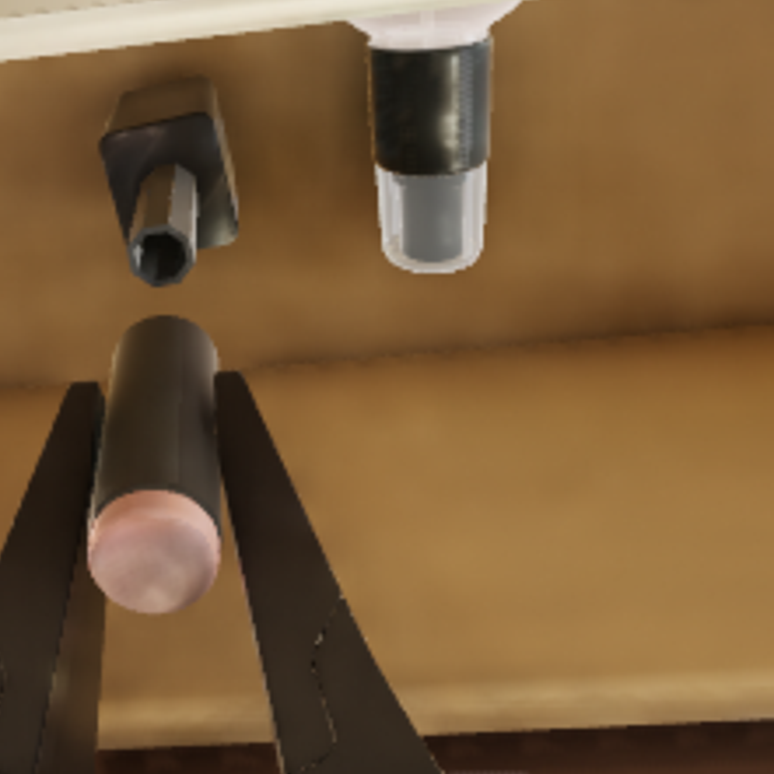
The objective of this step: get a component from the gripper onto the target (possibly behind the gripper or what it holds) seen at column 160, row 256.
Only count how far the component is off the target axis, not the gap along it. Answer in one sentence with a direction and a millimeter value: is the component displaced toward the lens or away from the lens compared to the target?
It is displaced 8.1 mm away from the lens.
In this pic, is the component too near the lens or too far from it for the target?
Too far
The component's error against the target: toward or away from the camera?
Away
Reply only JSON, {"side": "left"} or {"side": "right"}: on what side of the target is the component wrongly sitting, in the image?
{"side": "right"}
